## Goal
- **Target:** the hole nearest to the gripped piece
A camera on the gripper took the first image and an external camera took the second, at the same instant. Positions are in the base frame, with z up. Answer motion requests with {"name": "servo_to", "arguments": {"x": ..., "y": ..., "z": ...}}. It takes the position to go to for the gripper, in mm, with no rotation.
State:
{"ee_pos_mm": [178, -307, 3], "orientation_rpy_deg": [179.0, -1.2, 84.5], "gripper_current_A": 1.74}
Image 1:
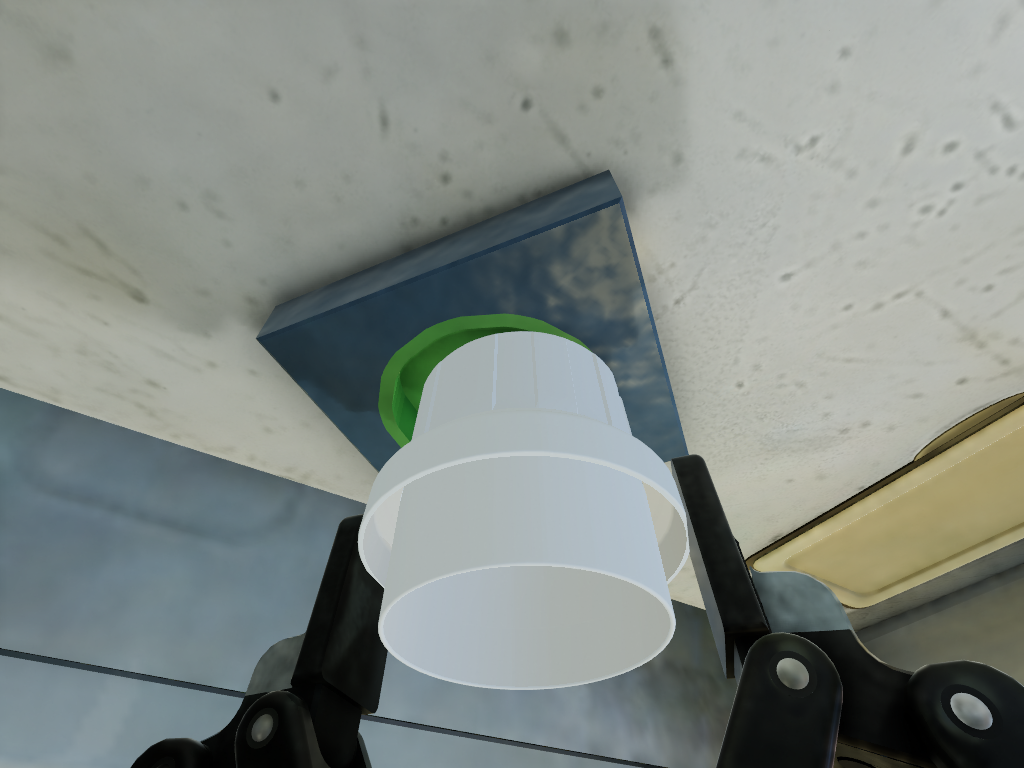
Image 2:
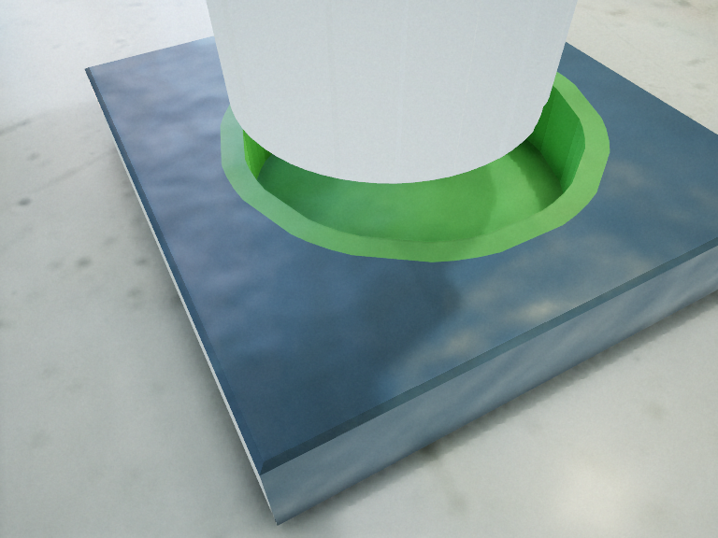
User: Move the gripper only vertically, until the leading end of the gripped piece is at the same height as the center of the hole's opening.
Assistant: {"name": "servo_to", "arguments": {"x": 178, "y": -307, "z": 0}}

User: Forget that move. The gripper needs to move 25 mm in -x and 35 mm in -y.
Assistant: {"name": "servo_to", "arguments": {"x": 153, "y": -342, "z": 3}}
